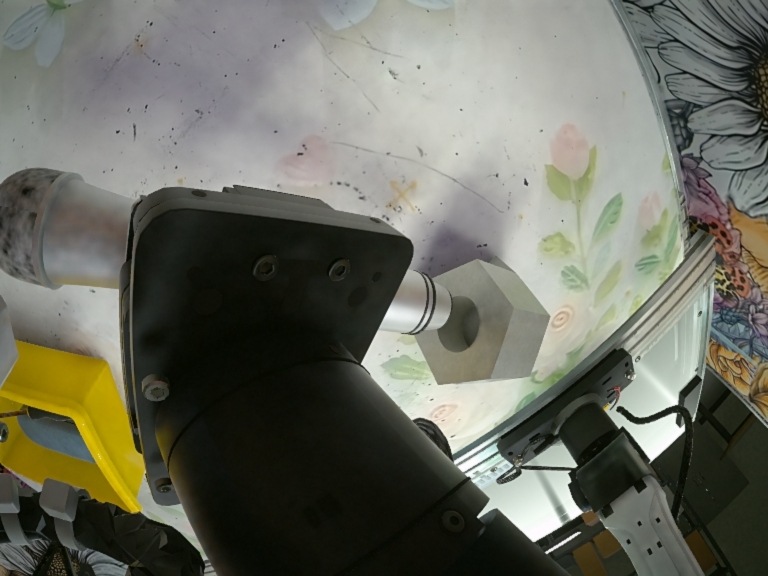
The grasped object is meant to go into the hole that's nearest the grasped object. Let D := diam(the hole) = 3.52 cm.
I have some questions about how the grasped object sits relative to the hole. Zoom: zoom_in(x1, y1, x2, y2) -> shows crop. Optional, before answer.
zoom_in(380, 250, 520, 390)
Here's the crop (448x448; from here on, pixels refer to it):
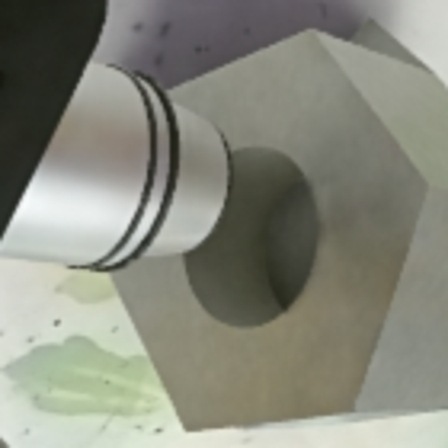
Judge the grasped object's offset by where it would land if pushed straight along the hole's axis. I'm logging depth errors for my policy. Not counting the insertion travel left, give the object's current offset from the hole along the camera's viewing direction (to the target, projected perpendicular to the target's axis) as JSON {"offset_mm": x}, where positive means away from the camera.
{"offset_mm": -3}
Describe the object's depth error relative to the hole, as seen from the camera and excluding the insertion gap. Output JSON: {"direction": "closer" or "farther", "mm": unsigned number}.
{"direction": "closer", "mm": 3}
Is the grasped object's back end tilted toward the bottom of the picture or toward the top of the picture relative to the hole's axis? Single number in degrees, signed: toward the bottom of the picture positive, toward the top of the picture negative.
-1
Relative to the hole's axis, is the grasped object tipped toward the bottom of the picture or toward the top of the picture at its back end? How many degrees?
up, 1 degree
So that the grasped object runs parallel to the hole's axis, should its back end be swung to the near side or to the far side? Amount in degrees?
near side, 6 degrees
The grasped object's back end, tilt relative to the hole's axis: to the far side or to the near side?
far side
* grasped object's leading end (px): (188, 185)
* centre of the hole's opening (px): (247, 236)
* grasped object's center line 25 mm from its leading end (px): (71, 162)
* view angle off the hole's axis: 42 degrees
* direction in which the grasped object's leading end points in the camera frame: [0.86, 0.18, 0.48]
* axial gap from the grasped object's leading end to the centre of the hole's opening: 0.021 m
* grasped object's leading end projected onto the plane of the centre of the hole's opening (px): (264, 198)
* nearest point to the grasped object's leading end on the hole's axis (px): (171, 225)
